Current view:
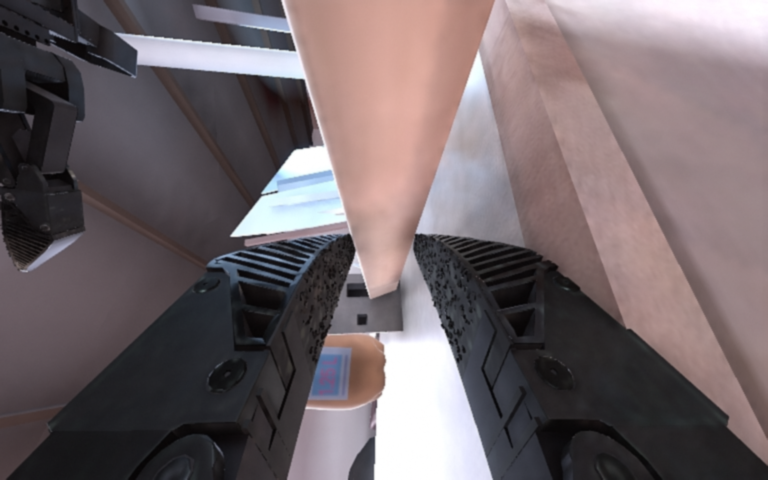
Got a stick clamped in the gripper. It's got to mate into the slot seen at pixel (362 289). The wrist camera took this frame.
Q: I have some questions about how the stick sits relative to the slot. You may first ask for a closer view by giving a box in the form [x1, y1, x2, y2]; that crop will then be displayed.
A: [330, 220, 450, 340]
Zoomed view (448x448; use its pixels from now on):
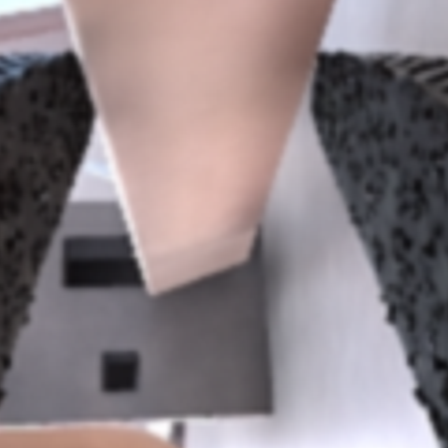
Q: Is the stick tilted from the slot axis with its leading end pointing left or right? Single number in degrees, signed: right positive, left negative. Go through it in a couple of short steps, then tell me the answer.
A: Leading end at [193, 259]
50 mm back along its center line: [194, 214]
If it were straight, that would be at [218, 212]
The difference has a component of 23.9 px left
At about 4.83 px/mm, that's 23.9 / 4.83 = 4.9 mm
Its rear end leans asin(4.9 / 50) = 6° that way, so its leading end points right
So: 6
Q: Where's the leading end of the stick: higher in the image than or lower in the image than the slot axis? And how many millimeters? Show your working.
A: Leading end at [193, 259], slot at [120, 260]
Gap along the axis ≈ 6.9 mm
Pushed straight in, it lands at [190, 264]
Its miss has a component of 2.2 px toward the bottom of the picture
Scale that way ≈ 3.79 px/mm
Offset = 2.2 / 3.79 = 0.6 mm
So: lower, 0.6 mm
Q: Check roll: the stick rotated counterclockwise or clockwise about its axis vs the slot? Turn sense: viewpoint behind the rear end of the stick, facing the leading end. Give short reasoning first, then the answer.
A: Across its leading end, its midline runs from [143, 277] to [241, 241]
Matched to the slot, that would run from [141, 261] to [245, 257]
So it's rolled about 18° counterclockwise
So: counterclockwise
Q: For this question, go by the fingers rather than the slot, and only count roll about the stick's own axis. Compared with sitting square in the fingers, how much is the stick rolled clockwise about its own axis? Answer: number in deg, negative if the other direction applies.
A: -20
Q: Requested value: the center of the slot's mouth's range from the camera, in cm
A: 23.2 cm
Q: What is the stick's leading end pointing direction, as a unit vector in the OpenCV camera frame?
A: [-0.01, 0.38, 0.92]
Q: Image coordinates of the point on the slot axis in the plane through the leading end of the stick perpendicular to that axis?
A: [120, 255]
